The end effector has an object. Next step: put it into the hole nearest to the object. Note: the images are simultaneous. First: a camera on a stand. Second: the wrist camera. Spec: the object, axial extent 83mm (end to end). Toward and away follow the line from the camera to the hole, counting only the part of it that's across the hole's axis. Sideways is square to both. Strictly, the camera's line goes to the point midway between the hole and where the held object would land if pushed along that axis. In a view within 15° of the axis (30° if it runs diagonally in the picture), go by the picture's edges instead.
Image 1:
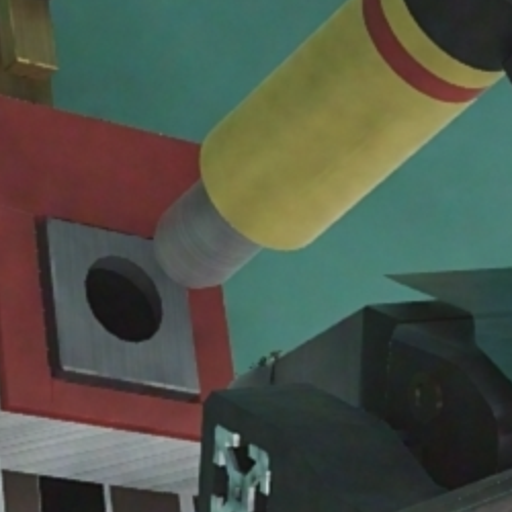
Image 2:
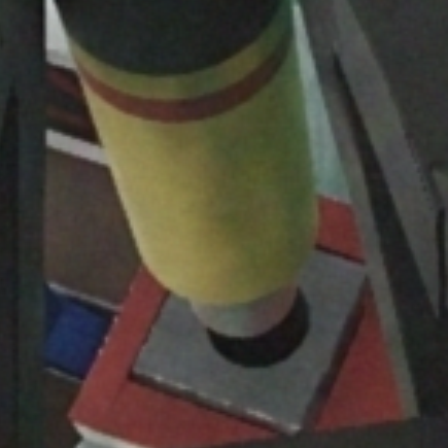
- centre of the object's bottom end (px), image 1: (185, 255)
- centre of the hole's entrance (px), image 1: (124, 298)
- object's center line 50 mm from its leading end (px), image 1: (376, 81)
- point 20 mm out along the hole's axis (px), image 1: (199, 244)
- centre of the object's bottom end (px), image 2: (244, 297)
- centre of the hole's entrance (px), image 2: (258, 319)
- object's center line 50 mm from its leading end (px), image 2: (197, 92)
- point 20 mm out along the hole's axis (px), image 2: (231, 258)
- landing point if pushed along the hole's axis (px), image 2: (262, 337)
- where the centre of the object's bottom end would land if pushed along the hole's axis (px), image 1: (134, 291)
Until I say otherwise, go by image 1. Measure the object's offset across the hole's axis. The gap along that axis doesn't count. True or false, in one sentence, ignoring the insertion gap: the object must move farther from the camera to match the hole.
False, it must not move farther from the camera.
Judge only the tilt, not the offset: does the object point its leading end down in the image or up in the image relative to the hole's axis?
down
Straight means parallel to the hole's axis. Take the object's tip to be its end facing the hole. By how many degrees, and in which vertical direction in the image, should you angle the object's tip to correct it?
5° up
